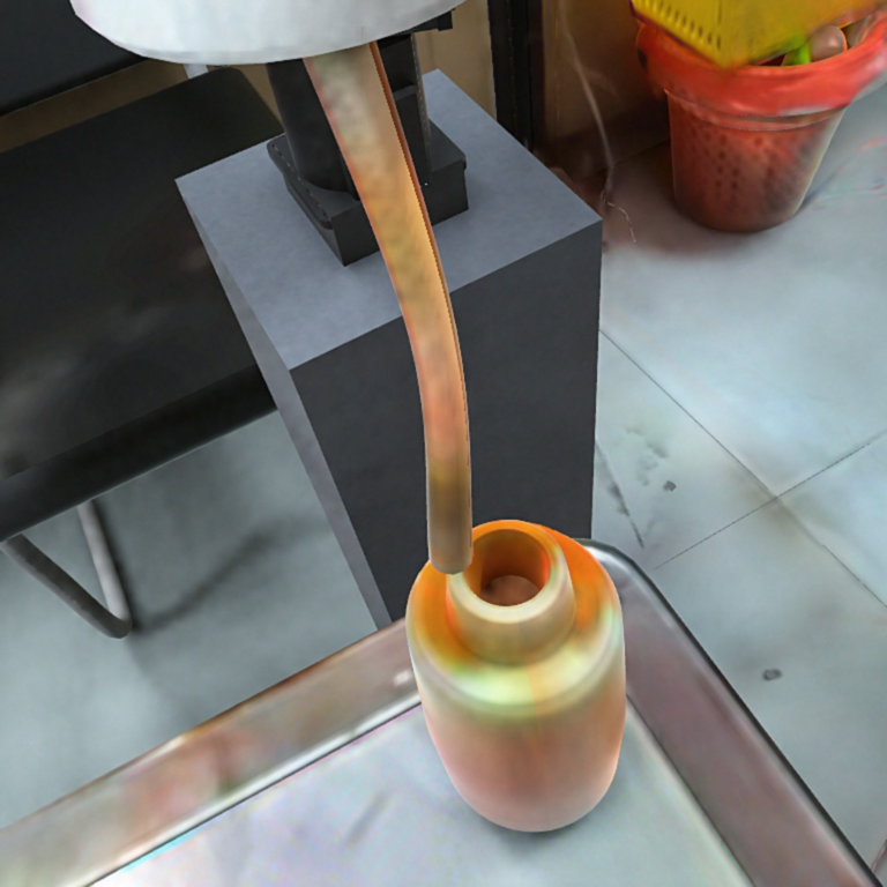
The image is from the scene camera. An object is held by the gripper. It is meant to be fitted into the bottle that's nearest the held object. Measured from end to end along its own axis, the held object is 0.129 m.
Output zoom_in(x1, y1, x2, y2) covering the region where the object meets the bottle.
zoom_in(320, 420, 620, 720)
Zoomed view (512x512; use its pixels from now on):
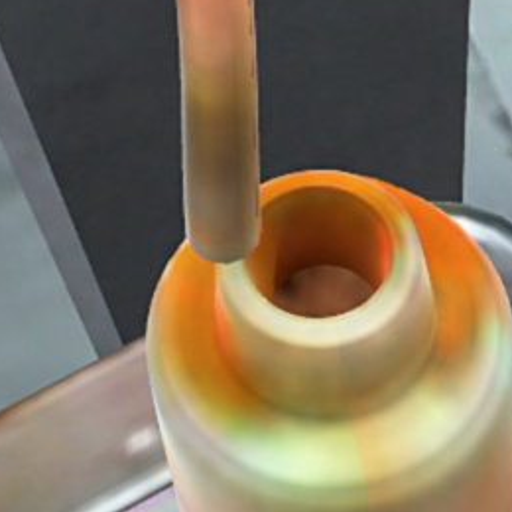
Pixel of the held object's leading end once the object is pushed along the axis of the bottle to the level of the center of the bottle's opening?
(240, 300)
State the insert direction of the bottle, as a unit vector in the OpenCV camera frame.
[0.12, 0.58, 0.81]
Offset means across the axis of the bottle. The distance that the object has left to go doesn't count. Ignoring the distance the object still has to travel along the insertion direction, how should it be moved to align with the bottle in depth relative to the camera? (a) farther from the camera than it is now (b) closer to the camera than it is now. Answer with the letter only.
a
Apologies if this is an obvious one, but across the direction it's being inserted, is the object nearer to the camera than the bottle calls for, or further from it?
nearer
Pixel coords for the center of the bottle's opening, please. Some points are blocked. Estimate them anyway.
(316, 251)
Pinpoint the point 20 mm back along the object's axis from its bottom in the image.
(196, 104)
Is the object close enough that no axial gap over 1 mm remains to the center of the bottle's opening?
no
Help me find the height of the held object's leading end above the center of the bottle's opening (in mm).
13.3 mm
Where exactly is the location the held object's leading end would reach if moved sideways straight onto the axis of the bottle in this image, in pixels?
(308, 185)
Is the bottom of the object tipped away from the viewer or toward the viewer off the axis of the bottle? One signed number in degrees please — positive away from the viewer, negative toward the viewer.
-5
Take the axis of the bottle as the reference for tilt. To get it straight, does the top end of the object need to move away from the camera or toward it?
Toward
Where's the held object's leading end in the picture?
(225, 236)
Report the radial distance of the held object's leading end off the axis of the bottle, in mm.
9.2 mm
